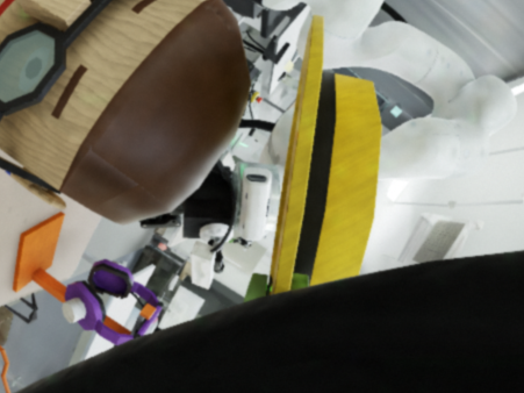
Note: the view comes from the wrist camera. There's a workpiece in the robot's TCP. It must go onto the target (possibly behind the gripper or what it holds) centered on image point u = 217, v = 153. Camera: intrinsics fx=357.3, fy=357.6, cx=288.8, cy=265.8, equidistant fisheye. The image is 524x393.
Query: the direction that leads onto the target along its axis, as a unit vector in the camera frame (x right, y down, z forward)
[-0.83, -0.53, -0.17]
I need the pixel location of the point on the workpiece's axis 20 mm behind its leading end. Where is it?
(316, 201)
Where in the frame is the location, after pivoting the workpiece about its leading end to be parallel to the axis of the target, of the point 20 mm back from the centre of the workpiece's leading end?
(311, 215)
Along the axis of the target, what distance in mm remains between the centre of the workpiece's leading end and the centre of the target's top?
45.2 mm
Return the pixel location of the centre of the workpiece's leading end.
(282, 196)
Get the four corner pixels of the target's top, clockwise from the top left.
(242, 108), (238, 132), (195, 193), (190, 179)
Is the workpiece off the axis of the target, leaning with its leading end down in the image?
yes
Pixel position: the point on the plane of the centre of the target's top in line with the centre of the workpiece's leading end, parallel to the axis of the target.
(216, 154)
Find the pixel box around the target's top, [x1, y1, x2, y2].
[190, 108, 242, 193]
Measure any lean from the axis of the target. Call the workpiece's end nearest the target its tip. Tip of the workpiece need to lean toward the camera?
Yes
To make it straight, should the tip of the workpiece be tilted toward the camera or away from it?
The tip should be tilted 1.6° toward the camera.
